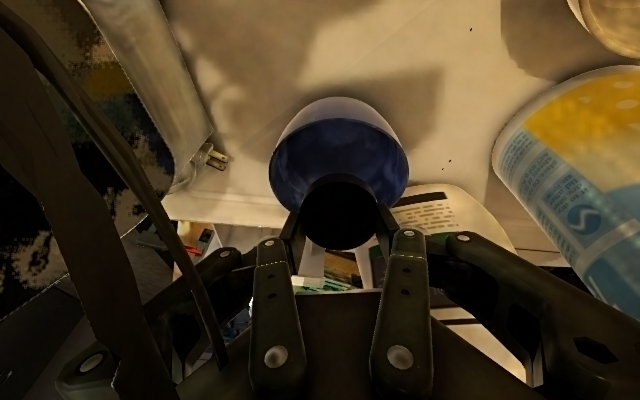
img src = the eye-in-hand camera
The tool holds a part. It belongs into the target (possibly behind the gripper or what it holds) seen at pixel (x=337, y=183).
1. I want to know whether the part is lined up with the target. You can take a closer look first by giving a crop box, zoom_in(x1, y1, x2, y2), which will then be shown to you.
zoom_in(230, 30, 490, 290)
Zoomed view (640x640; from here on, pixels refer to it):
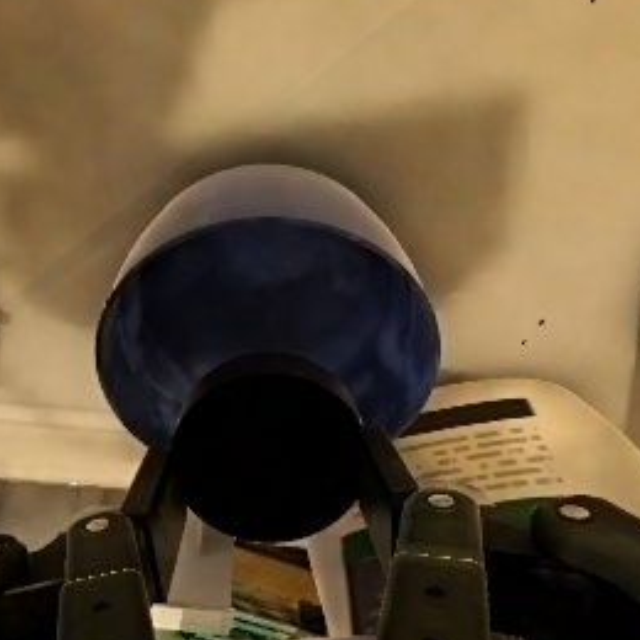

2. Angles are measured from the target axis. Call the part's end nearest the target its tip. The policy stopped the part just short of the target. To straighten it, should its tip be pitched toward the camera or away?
Its tip should be pitched toward the camera.

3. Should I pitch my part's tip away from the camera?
No.

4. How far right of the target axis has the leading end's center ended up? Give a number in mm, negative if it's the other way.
1

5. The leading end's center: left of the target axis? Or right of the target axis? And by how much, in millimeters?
1 mm right

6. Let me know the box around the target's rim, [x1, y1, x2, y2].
[101, 222, 434, 481]

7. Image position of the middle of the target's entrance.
(263, 379)

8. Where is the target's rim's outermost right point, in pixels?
(432, 376)

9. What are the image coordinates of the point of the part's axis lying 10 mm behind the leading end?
(268, 455)

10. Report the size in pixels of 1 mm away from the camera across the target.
2.4

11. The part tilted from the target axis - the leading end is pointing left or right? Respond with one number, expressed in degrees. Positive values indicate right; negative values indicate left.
0

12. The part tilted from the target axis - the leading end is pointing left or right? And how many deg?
0 deg

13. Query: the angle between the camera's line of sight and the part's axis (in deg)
29

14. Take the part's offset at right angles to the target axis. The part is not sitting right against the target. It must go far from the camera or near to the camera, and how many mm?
Far from the camera, by 5 mm.

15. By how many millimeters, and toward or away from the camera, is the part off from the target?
5 mm toward the camera.

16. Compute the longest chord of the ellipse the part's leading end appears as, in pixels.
182

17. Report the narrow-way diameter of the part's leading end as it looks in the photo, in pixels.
159

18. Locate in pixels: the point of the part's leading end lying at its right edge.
(360, 436)

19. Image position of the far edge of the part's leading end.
(268, 510)

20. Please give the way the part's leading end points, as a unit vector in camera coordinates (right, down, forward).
[0.07, -0.45, 0.89]
